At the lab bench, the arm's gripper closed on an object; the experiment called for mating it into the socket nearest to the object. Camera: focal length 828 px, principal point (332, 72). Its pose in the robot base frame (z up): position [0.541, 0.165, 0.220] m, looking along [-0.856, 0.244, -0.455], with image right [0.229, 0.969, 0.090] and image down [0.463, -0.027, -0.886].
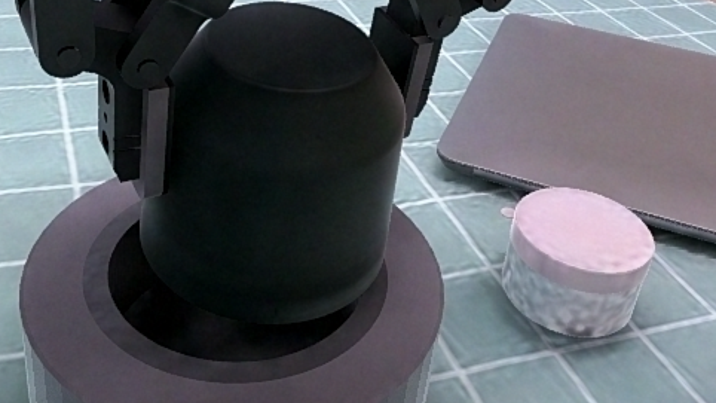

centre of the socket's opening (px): (238, 264)
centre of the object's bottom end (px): (265, 226)
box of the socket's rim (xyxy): [108, 190, 364, 362]
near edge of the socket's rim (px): (231, 362)
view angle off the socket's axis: 50°
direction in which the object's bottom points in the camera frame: [-0.15, 0.83, 0.53]
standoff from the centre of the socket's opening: 7.1 mm
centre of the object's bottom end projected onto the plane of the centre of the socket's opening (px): (263, 244)
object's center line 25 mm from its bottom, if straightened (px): (269, 158)
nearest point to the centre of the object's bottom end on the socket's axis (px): (239, 246)
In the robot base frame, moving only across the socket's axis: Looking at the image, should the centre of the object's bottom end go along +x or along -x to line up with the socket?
+x
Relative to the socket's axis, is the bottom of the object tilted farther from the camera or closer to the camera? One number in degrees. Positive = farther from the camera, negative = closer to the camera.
6
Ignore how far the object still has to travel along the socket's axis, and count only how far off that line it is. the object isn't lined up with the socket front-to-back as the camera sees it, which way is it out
back, away from the camera
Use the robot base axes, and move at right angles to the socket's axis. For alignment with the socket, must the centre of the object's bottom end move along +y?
no
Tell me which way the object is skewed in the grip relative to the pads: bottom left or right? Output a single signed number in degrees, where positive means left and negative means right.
0
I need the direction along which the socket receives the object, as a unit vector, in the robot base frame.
[0.00, 0.00, -1.00]
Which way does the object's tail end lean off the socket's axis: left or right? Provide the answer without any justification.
right
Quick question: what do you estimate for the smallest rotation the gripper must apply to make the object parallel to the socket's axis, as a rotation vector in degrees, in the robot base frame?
[2, -6, 0]
